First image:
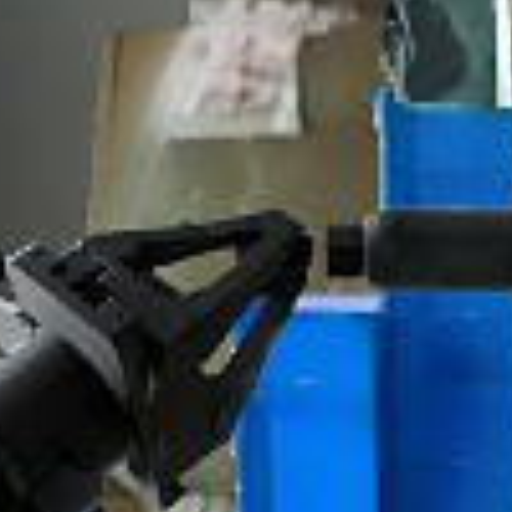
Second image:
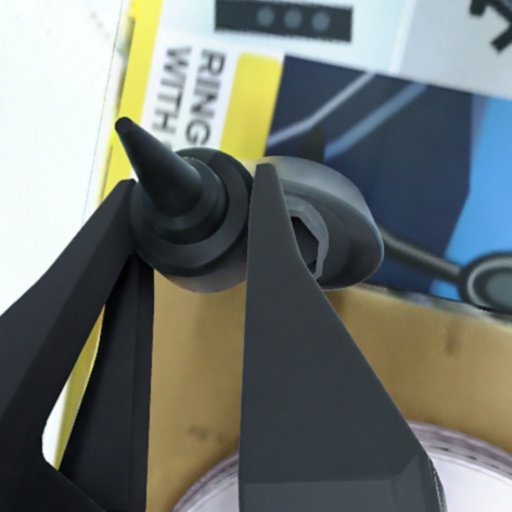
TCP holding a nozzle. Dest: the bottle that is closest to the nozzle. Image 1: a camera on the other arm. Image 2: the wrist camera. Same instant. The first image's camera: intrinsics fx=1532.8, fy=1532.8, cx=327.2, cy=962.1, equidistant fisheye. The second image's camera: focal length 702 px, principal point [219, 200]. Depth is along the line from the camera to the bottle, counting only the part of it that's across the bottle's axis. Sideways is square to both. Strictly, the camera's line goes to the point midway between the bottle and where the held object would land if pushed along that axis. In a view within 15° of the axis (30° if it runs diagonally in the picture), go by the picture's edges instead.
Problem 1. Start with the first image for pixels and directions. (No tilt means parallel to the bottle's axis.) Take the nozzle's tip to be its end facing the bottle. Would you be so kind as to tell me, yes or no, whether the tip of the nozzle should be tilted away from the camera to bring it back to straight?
Yes
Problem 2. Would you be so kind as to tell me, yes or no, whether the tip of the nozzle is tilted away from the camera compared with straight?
No
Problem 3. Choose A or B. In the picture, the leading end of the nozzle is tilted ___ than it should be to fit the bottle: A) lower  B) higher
A
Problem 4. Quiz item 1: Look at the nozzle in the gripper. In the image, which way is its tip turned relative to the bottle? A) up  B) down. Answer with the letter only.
B
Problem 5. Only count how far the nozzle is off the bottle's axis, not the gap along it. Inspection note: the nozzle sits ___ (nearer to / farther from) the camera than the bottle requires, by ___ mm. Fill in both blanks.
Farther from, 14.8 mm
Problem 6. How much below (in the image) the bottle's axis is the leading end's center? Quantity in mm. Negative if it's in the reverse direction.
3.3
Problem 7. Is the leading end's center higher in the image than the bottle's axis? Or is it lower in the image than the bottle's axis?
Lower
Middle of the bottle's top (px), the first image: [326, 251]
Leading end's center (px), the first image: [298, 260]
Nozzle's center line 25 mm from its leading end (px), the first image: [241, 242]
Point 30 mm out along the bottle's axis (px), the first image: [245, 253]
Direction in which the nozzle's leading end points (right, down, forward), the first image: [0.88, 0.42, -0.20]
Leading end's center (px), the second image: [209, 232]
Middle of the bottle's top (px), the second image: [279, 252]
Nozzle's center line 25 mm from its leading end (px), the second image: [176, 191]
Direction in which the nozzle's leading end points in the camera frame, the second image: [0.22, 0.33, 0.92]
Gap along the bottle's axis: 11.3 mm
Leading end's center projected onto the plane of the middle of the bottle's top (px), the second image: [218, 223]
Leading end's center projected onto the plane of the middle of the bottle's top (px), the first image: [328, 259]
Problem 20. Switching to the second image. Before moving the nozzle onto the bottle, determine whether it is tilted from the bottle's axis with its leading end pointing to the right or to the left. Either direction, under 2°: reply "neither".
Right
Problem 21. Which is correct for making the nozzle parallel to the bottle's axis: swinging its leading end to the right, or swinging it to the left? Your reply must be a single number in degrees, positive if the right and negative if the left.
-5
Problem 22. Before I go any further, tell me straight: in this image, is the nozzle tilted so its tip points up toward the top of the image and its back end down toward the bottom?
No
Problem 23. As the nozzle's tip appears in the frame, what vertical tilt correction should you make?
Tip tilted up
